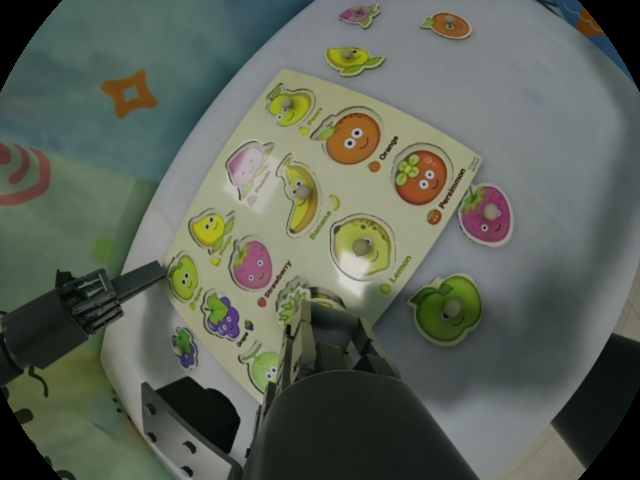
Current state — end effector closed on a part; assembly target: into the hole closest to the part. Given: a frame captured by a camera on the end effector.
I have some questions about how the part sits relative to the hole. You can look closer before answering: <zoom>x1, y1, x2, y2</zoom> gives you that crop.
<zoom>260, 240, 410, 390</zoom>
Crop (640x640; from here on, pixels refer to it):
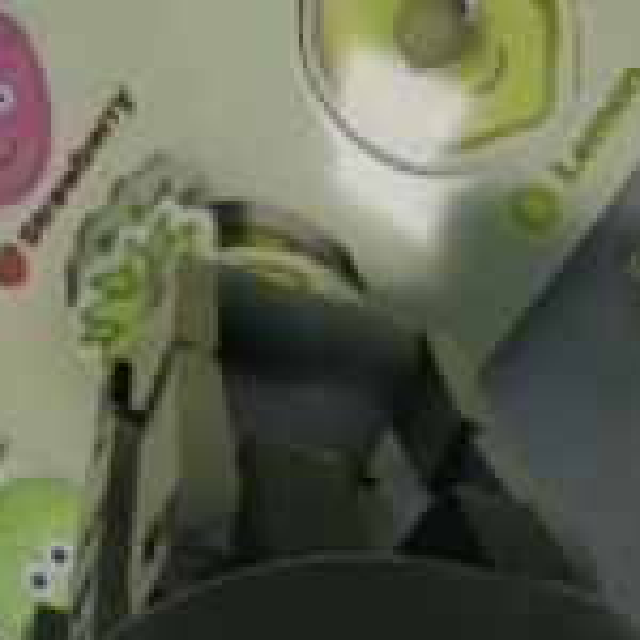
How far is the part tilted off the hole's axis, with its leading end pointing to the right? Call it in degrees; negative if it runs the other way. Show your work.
Leading end at (231, 354)
10 mm back along its center line: (215, 369)
If it were straight, that would be at (212, 367)
The difference has a component of 2.9 px to the right
At about 5.36 px/mm, that's 2.9 / 5.36 = 0.5 mm
Its tail end leans asin(0.5 / 10) = 3° that way, so its leading end points to the left
Answer: -3
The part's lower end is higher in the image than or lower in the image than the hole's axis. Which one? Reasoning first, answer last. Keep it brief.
Leading end at (231, 354), hole at (214, 310)
Gap along the axis ≈ 5.4 mm
Pushed straight in, it lands at (241, 348)
Its miss has a component of 35.9 px toward the bottom of the picture
Scale that way ≈ 5.05 px/mm
Offset = 35.9 / 5.05 = 7.1 mm
Answer: lower
